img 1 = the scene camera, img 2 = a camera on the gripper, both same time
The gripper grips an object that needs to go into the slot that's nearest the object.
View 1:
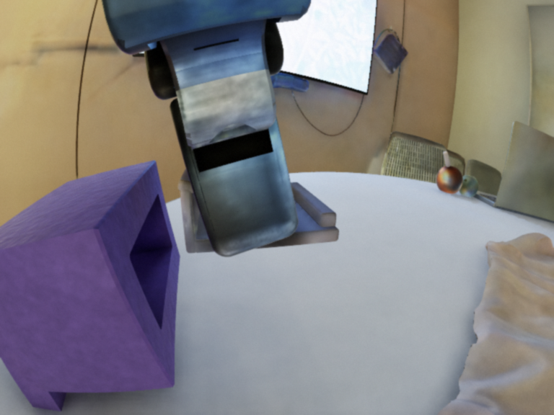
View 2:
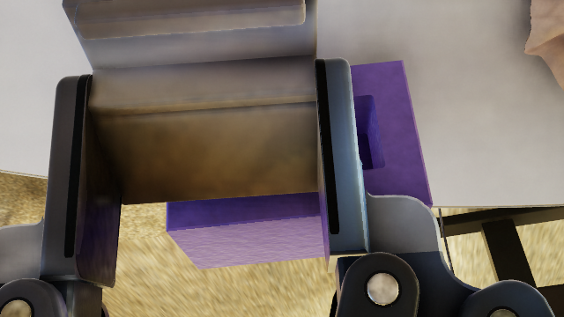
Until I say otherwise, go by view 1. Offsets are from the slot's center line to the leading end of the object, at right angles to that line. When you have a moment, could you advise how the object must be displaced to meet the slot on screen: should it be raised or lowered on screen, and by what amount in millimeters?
Lowered, 14 mm

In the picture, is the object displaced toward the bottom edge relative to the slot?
No

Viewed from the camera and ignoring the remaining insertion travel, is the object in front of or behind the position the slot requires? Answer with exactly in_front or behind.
behind

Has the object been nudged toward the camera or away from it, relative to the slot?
Away from it

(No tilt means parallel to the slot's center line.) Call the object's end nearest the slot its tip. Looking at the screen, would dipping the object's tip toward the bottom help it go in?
Yes

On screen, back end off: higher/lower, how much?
Lower, 8.0°
